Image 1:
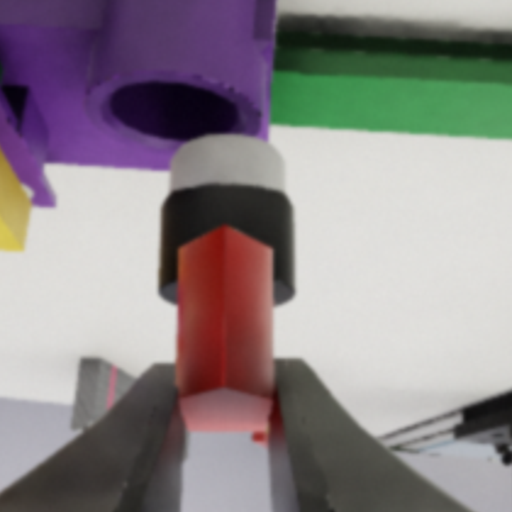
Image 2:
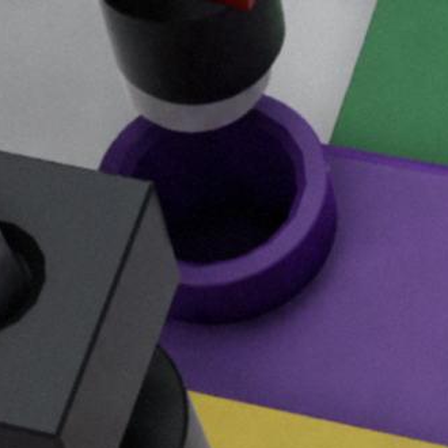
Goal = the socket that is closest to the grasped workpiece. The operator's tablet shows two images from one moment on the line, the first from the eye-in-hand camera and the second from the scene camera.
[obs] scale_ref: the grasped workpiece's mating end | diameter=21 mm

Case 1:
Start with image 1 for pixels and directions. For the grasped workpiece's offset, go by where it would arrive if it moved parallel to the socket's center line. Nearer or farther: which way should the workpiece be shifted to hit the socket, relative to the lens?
Farther
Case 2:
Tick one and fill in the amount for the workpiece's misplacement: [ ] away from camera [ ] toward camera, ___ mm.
Toward camera, 4.6 mm
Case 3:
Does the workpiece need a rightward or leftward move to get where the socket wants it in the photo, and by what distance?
Leftward, 10.8 mm
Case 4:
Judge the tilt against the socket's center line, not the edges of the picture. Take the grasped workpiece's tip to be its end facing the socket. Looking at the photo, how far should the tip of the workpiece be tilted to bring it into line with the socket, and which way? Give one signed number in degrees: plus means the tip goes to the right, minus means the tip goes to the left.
4.2°
